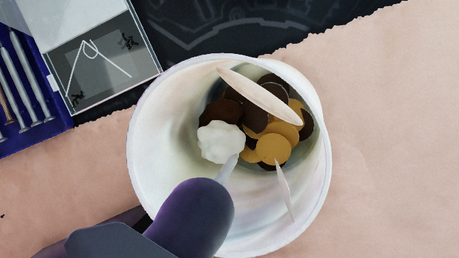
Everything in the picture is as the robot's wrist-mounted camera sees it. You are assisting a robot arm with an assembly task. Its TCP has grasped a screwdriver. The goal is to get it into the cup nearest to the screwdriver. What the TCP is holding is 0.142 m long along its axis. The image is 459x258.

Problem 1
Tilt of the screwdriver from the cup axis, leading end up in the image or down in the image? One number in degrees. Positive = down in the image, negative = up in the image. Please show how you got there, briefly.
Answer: Leading end at (236, 154)
50 mm back along its center line: (208, 199)
If it were straight, that would be at (202, 194)
The difference has a component of 5.0 px down in the image
At about 2.93 px/mm, that's 5.0 / 2.93 = 1.7 mm
Its back end leans asin(1.7 / 50) = 2° that way, so its leading end points up in the image
Final answer: -2

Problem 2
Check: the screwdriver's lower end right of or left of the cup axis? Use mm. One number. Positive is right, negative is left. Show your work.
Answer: Leading end at (236, 154), cup at (224, 160)
Gap along the axis ≈ 11.7 mm
Pushed straight in, it lands at (242, 147)
Its miss has a component of 18.2 px right
Scale that way ≈ 2.22 px/mm
Offset = 18.2 / 2.22 = 8.2 mm
Final answer: +8.2

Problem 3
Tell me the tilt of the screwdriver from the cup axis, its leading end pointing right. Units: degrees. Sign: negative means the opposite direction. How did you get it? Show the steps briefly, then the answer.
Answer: Leading end at (236, 154)
50 mm back along its center line: (208, 199)
If it were straight, that would be at (202, 194)
The difference has a component of 5.9 px right
At about 2.97 px/mm, that's 5.9 / 2.97 = 2.0 mm
Its back end leans asin(2.0 / 50) = 2° that way, so its leading end points left
Final answer: -2

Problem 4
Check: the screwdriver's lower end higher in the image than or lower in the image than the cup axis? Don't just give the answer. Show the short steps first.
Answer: Leading end at (236, 154), cup at (224, 160)
Gap along the axis ≈ 11.7 mm
Pushed straight in, it lands at (242, 147)
Its miss has a component of 13.3 px up in the image
Scale that way ≈ 2.21 px/mm
Offset = 13.3 / 2.21 = 6.0 mm
Final answer: Higher

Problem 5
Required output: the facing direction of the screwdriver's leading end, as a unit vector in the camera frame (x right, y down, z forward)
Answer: [0.18, -0.21, 0.96]

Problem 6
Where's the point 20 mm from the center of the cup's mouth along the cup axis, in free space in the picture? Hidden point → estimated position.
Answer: (212, 173)
